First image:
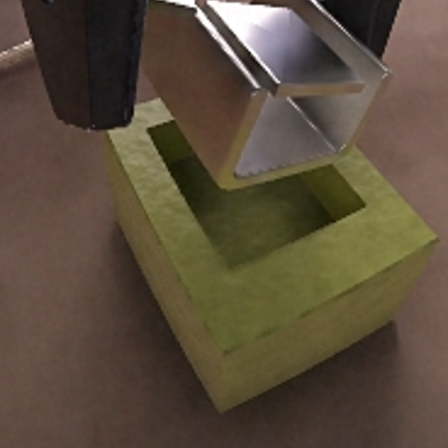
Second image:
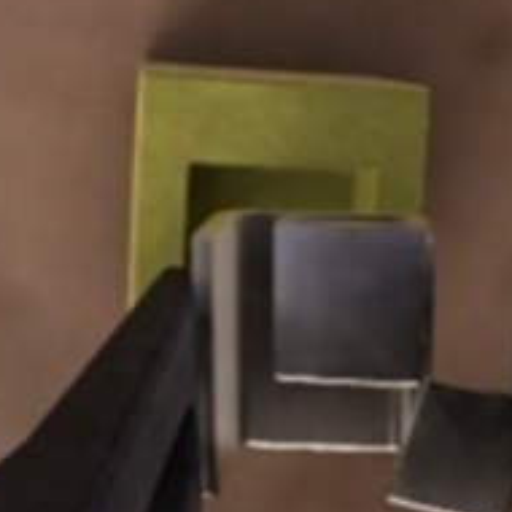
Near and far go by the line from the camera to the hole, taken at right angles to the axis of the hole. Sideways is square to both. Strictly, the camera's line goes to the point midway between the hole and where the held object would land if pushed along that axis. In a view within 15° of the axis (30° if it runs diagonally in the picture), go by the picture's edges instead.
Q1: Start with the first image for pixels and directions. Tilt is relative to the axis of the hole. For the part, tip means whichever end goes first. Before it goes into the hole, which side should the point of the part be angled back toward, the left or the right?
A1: It should be angled back toward the right.
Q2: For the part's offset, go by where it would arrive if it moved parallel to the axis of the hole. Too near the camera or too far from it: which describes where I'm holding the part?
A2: Too far from it.
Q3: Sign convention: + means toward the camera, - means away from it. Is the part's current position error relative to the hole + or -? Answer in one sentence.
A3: The error is -.
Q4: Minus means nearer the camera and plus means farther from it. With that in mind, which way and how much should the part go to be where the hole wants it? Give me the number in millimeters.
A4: -1 mm
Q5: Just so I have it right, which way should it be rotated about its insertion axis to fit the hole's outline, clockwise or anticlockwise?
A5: Clockwise
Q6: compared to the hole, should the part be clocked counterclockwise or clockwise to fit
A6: clockwise
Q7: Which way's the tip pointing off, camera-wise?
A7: Toward the camera.
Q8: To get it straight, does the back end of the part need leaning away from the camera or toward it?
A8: Toward the camera
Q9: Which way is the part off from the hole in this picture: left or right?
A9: left
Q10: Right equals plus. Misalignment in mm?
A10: -4 mm
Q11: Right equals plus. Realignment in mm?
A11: 4 mm
